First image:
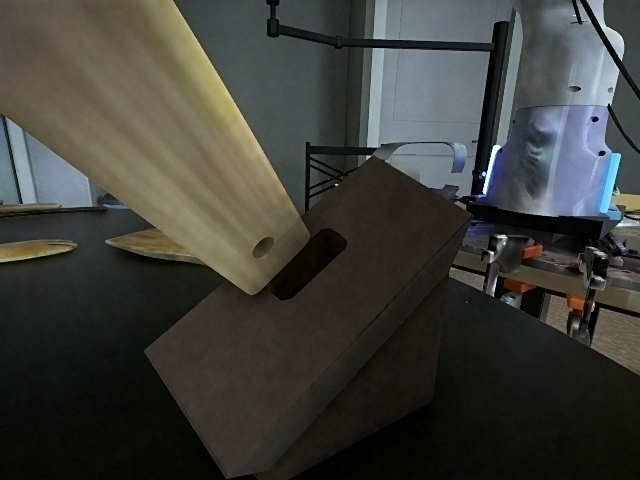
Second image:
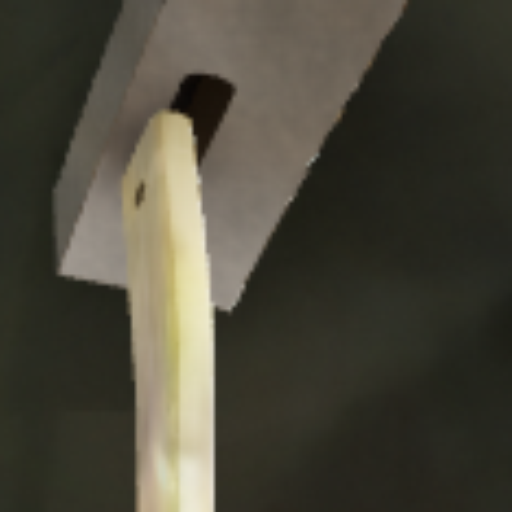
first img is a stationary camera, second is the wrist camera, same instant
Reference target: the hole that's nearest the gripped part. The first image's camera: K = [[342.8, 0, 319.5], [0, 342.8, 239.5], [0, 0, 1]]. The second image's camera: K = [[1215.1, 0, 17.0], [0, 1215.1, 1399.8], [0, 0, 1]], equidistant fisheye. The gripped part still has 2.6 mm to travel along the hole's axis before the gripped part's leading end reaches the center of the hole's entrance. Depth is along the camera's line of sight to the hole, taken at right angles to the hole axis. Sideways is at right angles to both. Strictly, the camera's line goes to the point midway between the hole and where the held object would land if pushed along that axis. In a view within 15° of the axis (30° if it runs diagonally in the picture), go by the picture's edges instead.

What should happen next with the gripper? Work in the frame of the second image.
Swing the gripped part's tail end 3° right and 9° towards the camera, pivoting on its leading end. Move the gripped part 7 mm right and 3 mm towards the camera. Then guide it straight in.
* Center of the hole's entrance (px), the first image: [307, 262]
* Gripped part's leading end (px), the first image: [278, 261]
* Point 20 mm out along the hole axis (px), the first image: [294, 224]
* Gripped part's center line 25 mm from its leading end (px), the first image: [241, 223]
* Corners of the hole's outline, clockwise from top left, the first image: [261, 283], [327, 224], [351, 242], [284, 306]
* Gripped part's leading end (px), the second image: [155, 146]
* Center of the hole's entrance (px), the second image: [190, 125]
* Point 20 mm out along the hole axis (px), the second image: [199, 171]
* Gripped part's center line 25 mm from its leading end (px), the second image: [159, 222]
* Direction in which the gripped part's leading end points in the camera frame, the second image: [0.02, -0.99, -0.16]
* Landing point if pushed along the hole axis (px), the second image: [154, 140]
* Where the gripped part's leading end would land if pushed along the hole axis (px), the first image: [280, 265]
